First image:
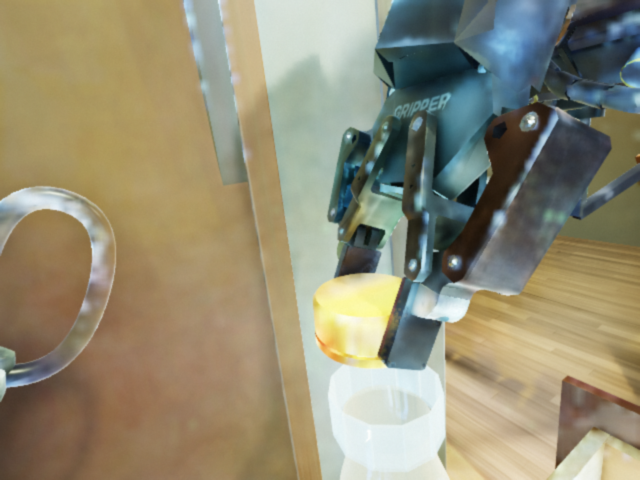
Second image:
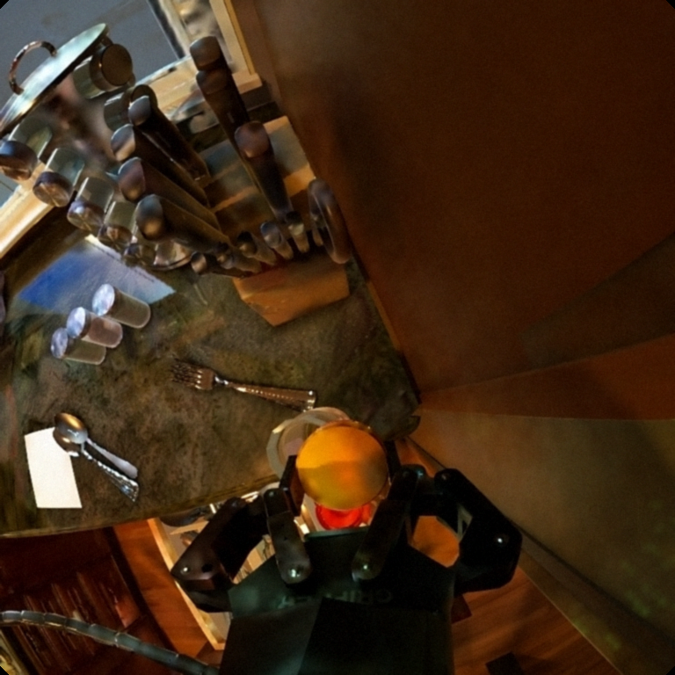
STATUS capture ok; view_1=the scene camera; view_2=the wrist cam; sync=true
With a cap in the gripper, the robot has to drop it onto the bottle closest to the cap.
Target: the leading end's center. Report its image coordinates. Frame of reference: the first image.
(368, 336)

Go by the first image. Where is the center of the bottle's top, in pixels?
(383, 384)

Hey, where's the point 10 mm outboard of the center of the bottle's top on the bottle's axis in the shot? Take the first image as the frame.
(382, 364)

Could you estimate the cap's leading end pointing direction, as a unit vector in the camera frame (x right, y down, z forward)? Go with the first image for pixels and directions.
[0.08, 0.96, 0.26]

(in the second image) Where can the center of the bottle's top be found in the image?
(301, 453)

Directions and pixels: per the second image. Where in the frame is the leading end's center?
(344, 460)

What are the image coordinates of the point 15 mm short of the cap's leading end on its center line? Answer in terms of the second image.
(342, 466)

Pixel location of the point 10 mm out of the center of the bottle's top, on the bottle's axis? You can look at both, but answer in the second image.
(298, 455)

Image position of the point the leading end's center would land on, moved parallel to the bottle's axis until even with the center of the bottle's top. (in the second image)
(344, 459)

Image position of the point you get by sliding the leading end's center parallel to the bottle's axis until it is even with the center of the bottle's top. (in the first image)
(369, 347)

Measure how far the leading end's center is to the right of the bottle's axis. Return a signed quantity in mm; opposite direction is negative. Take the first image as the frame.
-5

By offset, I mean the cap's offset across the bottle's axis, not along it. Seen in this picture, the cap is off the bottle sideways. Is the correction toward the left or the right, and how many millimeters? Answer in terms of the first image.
Toward the right, 5 mm

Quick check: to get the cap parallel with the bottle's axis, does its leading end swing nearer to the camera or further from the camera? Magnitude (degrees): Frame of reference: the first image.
1° further

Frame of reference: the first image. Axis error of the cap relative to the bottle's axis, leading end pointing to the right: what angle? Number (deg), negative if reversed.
-2

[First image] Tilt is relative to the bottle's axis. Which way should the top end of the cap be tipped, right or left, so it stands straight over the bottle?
It should be tipped left.

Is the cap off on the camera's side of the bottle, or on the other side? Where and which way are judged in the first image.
the other side

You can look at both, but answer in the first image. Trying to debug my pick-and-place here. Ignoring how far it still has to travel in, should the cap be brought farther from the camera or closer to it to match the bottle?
Closer

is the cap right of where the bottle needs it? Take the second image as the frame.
yes

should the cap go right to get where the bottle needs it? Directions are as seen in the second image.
no
